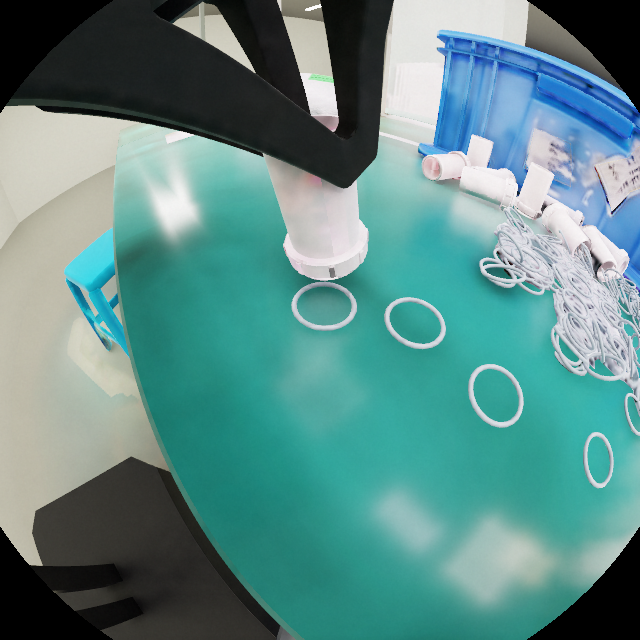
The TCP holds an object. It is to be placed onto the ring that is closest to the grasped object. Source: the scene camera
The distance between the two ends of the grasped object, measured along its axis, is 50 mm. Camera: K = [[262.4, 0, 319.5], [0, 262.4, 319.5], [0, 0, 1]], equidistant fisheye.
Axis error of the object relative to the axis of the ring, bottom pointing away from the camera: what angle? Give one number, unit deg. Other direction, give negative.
+9

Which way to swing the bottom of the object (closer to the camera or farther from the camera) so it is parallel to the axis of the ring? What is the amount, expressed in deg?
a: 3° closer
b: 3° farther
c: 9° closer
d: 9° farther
c

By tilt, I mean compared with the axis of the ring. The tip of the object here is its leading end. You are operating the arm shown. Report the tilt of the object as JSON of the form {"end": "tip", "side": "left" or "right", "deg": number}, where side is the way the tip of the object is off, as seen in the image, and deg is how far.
{"end": "tip", "side": "right", "deg": 9}

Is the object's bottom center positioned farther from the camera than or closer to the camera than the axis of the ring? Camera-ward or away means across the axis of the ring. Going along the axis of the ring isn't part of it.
Farther

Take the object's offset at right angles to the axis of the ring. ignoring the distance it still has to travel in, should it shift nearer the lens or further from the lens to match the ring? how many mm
nearer the lens, 15.7 mm

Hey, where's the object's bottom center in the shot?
[328, 254]

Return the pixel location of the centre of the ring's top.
[324, 303]

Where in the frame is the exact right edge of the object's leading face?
[363, 252]

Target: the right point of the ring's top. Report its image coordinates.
[357, 304]

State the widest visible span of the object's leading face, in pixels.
69 px

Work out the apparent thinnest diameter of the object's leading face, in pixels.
48 px

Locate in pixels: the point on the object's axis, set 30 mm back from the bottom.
[316, 187]

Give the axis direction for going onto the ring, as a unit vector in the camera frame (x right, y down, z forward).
[-0.02, 0.64, 0.77]

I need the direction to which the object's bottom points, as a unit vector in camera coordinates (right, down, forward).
[0.15, 0.51, 0.85]

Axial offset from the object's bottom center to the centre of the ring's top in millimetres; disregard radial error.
10.5 mm

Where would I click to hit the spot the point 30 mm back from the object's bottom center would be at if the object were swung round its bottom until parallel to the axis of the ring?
[332, 180]

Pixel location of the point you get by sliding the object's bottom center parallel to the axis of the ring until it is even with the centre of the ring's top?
[327, 275]

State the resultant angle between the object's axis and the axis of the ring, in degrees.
13°
